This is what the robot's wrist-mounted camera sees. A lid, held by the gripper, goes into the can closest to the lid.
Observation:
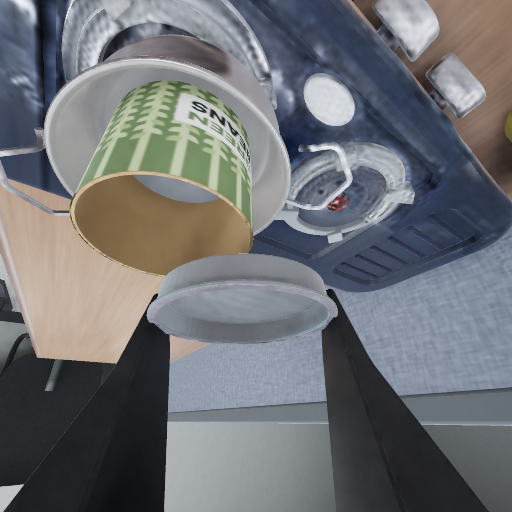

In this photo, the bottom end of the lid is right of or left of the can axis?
right
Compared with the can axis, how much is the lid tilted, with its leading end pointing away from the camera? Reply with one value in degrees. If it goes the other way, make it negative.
-1
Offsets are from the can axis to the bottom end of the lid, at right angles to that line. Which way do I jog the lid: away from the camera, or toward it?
toward
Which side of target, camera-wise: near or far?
Far.
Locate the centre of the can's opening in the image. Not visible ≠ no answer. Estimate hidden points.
(169,239)
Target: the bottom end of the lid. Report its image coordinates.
(243,294)
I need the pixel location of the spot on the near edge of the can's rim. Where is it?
(161,175)
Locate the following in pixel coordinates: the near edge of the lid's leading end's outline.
(261,253)
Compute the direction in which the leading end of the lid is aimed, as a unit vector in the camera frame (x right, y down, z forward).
[-0.03, -0.85, 0.52]
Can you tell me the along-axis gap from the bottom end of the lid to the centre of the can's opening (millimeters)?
18.2
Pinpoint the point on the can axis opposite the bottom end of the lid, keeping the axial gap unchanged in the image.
(160,283)
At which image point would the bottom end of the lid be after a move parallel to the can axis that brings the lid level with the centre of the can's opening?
(243,253)
